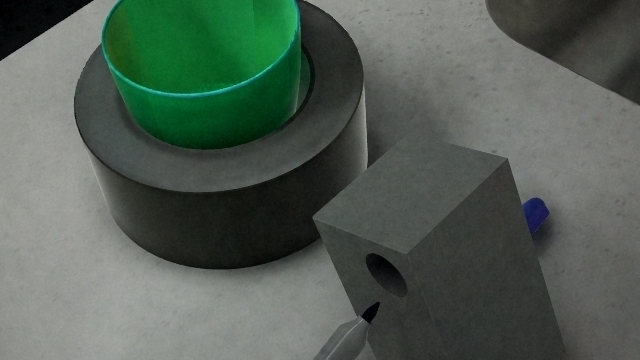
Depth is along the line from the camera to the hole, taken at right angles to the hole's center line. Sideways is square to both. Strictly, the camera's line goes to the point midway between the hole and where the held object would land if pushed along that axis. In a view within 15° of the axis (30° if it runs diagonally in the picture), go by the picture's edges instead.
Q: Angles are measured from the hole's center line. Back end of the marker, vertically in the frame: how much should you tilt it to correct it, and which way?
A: 8°, up
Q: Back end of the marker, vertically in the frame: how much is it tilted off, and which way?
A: 8°, down
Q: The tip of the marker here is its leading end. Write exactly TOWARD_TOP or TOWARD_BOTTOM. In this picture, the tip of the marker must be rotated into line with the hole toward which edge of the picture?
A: TOWARD_BOTTOM
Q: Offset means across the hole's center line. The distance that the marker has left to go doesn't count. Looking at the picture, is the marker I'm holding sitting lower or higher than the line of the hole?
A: lower
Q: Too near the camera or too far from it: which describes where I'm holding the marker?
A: Too far from it.
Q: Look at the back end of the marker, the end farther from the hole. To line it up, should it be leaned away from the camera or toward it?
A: Toward it
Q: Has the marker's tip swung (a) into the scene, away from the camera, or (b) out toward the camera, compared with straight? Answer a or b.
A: b
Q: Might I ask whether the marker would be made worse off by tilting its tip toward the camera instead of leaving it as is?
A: Yes
